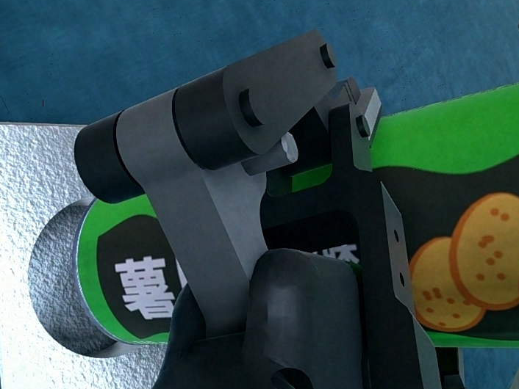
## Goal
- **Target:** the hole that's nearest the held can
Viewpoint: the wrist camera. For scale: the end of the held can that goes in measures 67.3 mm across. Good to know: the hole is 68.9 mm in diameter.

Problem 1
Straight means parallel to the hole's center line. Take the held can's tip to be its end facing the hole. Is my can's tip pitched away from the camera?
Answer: No.

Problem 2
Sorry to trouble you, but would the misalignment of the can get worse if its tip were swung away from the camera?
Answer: No

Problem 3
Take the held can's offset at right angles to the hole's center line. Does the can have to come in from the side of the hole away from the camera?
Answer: Yes

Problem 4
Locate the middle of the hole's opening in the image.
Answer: (110, 274)

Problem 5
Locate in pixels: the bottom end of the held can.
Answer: (141, 260)

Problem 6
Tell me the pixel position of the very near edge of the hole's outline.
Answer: (28, 288)

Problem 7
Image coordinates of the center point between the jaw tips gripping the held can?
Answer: (386, 212)

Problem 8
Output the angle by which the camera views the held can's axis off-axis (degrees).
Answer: 41.6 deg

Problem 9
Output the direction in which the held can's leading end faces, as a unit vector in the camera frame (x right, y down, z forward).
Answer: [-0.79, 0.17, 0.59]

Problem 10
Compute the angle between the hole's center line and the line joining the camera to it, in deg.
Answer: 25.2 deg

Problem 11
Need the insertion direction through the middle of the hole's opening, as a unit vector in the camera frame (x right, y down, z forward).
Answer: [-0.62, 0.19, 0.76]

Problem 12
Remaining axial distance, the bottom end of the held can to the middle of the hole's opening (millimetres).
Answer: 16.6 mm

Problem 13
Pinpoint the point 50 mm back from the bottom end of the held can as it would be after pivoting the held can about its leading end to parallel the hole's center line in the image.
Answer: (210, 248)

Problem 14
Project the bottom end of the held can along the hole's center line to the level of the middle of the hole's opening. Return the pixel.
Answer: (123, 263)

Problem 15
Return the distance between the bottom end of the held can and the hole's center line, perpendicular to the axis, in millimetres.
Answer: 7.6 mm
